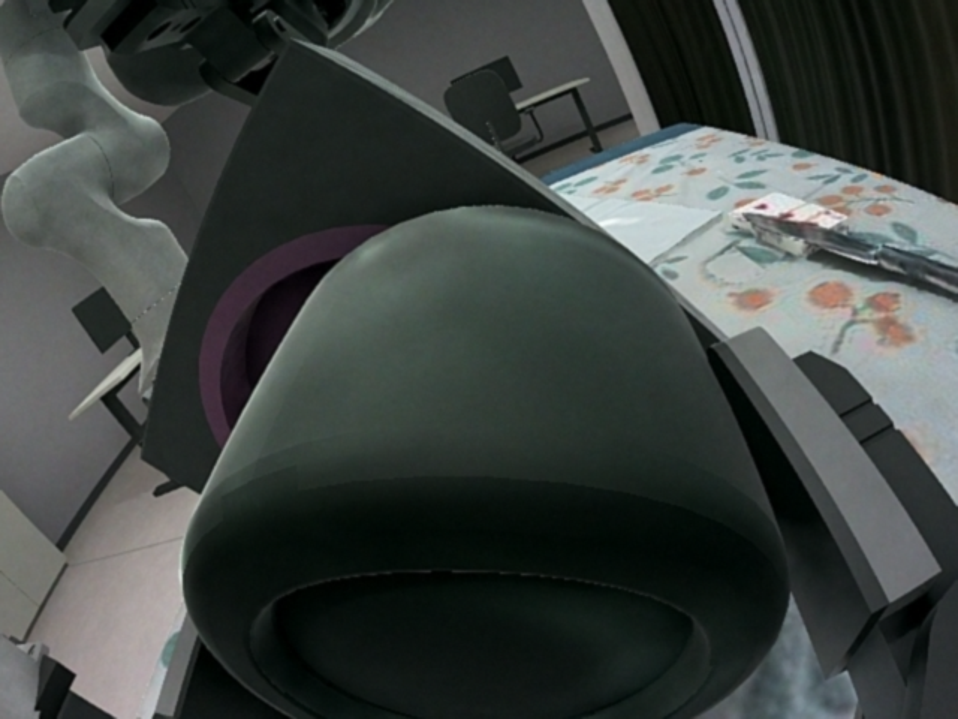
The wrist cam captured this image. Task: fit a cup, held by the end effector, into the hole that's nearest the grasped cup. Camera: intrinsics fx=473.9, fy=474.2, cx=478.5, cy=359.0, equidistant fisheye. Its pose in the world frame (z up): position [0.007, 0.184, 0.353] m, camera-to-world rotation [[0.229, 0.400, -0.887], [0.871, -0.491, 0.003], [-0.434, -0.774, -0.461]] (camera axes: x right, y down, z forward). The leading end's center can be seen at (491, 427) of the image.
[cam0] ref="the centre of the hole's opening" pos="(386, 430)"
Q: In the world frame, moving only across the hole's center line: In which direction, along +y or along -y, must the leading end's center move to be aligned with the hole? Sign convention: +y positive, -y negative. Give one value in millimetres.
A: -24.7
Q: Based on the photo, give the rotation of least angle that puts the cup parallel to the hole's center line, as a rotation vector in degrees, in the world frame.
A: [1, 4, 1]
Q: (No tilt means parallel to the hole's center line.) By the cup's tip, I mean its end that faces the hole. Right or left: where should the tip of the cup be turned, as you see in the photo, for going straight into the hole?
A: left
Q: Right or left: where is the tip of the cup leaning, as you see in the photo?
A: right
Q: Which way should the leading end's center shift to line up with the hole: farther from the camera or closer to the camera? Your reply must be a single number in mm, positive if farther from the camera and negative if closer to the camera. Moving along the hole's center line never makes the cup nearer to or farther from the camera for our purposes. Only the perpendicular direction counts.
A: 15.3
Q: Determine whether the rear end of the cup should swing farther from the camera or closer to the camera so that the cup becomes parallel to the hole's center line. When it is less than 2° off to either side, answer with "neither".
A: farther
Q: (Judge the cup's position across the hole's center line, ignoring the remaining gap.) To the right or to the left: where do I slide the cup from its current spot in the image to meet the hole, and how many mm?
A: To the left, 20.5 mm
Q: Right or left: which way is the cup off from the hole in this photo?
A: It's off to the right.
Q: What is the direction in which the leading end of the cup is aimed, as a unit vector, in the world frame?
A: [-0.96, 0.27, -0.08]
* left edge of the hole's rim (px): (222, 404)
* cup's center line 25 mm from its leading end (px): (487, 532)
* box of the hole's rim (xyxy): [219, 255, 567, 541]
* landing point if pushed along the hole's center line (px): (490, 385)
